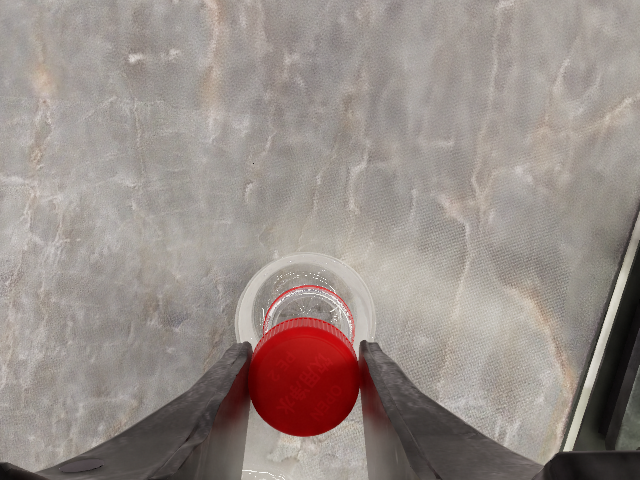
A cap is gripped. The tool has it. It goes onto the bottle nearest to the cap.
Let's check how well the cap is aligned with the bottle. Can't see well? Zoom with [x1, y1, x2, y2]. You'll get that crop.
[170, 230, 420, 480]
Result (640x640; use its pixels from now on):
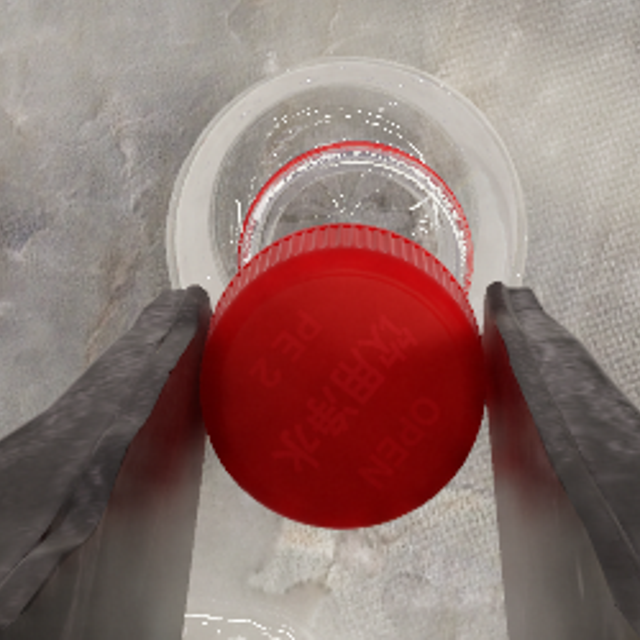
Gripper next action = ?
Tilt the cap's rear end 9° toward the top of the picture, pivoting on its leading end. Shift the cap 1.6 mm to the right and 8.8 mm toward the top of the picture. Then slide it straight on.
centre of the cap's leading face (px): (343, 359)
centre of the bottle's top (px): (357, 265)
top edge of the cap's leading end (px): (344, 222)
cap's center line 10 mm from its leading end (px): (343, 390)
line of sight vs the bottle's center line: 4°
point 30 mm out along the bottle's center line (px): (364, 289)
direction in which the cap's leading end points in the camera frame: [-0.03, -0.06, 1.00]
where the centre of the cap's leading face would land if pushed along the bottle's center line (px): (342, 345)
